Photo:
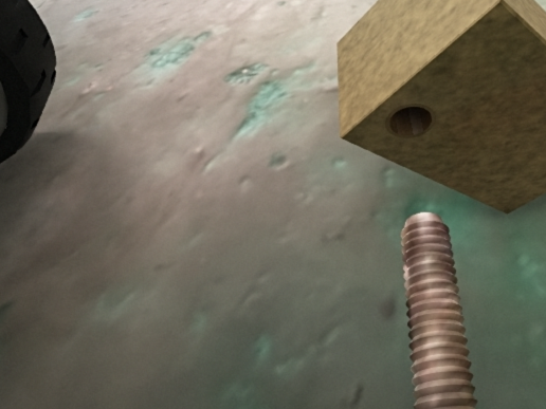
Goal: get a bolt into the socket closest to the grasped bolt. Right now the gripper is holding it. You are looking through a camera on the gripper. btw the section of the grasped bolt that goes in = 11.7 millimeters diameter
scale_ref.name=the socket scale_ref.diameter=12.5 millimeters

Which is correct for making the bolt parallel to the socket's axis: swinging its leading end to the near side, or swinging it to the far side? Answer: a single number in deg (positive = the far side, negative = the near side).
-0.8

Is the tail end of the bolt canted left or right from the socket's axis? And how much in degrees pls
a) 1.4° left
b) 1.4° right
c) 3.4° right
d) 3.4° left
d

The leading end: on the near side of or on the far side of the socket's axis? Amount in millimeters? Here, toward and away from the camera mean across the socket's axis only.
far side, 3.6 mm

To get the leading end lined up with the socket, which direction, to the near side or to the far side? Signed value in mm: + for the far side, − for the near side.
-3.6
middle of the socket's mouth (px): [410, 121]
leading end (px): [423, 221]
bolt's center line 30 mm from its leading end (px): [440, 365]
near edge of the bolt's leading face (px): [421, 211]
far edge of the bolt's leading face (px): [425, 231]
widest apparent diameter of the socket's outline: 43 px
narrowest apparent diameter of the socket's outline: 28 px
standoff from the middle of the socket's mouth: 29.5 mm
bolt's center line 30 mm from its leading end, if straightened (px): [450, 365]
